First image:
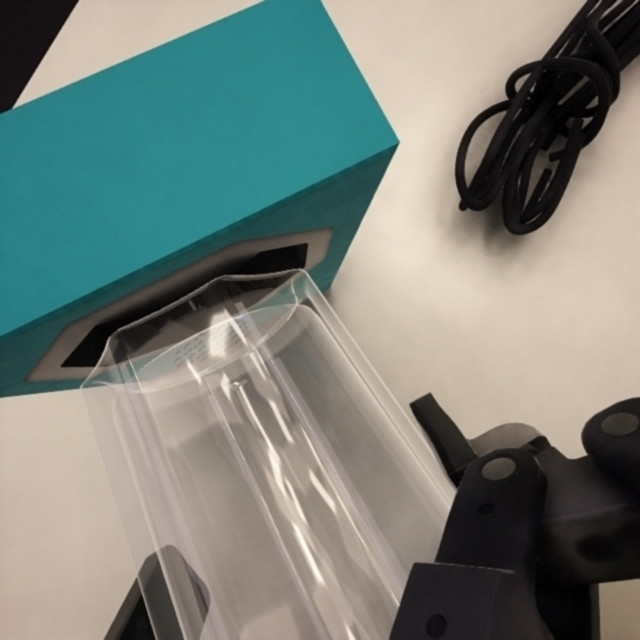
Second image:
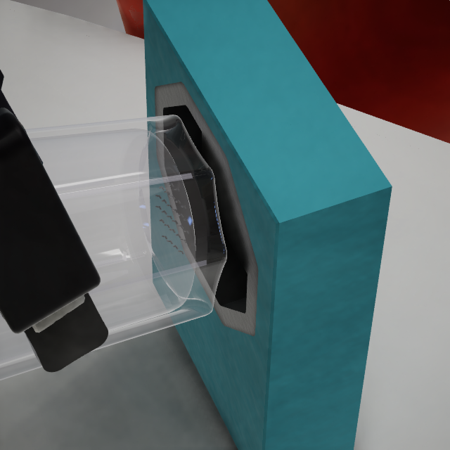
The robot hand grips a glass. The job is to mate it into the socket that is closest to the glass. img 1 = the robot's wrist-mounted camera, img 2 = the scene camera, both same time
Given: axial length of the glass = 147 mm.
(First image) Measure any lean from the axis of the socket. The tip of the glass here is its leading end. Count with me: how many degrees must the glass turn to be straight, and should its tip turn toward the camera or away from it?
11 degrees, toward the camera.
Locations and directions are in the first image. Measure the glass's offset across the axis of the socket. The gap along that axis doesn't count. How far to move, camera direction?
1.1 mm toward the camera.
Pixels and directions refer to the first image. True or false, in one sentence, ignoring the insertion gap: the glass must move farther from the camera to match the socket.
False, it must not move farther from the camera.
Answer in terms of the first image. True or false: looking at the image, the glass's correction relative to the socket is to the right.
True
